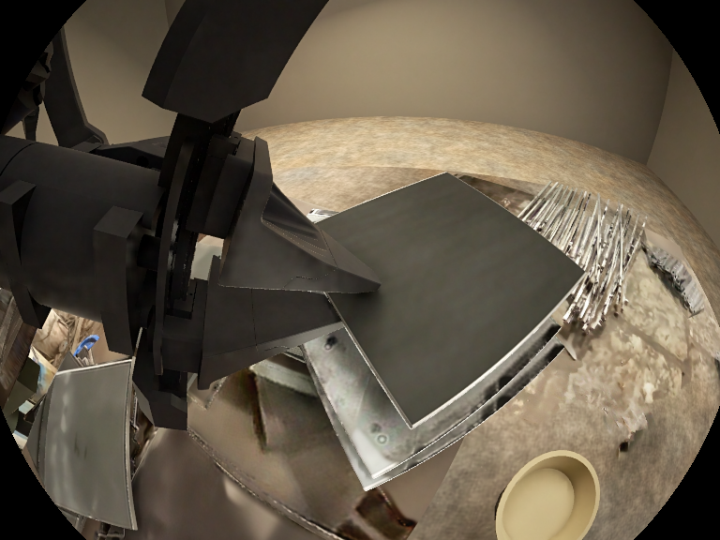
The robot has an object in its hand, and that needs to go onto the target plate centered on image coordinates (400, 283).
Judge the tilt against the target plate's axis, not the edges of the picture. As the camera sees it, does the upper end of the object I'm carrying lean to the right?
No
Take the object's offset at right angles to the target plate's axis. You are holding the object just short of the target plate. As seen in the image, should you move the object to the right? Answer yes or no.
No
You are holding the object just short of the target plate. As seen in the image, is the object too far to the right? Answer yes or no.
Yes
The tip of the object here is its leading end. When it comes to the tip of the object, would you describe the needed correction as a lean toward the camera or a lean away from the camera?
Toward
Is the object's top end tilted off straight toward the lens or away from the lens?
Toward the lens, 4 degrees.
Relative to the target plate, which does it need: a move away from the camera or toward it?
toward
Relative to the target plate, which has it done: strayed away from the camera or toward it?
away
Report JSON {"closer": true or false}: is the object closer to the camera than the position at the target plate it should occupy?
{"closer": false}
